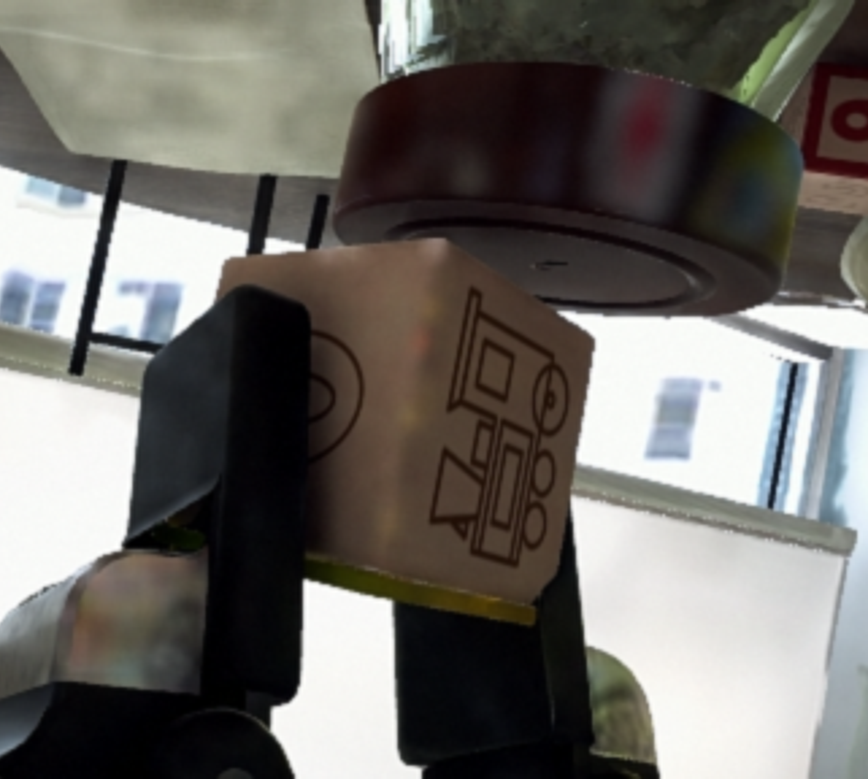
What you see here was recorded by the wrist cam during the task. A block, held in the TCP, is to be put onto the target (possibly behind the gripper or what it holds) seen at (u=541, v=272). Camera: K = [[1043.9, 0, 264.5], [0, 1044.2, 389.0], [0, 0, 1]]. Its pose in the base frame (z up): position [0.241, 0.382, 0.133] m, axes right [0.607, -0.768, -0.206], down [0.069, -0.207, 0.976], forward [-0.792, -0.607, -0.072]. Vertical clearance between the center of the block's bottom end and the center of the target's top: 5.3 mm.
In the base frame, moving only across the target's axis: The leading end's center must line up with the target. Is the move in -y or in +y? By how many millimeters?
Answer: -y, 10.8 mm
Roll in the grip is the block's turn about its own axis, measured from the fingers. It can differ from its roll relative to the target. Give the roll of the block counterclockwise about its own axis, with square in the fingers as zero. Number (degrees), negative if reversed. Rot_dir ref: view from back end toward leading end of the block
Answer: -12
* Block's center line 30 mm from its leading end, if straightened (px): x=350, y=583
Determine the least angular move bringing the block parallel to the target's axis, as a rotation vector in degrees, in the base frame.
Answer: [4, -3, 0]
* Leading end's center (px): x=408, y=294
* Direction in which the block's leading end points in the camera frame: [0.22, -0.96, 0.16]
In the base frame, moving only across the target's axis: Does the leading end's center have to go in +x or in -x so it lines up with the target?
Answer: +x
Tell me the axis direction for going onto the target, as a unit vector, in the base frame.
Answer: [0.00, 0.00, -1.00]
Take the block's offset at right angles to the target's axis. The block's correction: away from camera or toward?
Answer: Away from the camera.
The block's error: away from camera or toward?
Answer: Toward the camera.
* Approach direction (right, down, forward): [0.21, -0.98, 0.07]
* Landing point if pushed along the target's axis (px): x=418, y=245
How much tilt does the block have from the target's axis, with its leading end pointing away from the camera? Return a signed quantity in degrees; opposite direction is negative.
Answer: 5
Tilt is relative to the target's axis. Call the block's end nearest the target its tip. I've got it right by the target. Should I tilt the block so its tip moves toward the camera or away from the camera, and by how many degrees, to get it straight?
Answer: Tip toward the camera, 5°
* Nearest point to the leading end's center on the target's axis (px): x=532, y=322
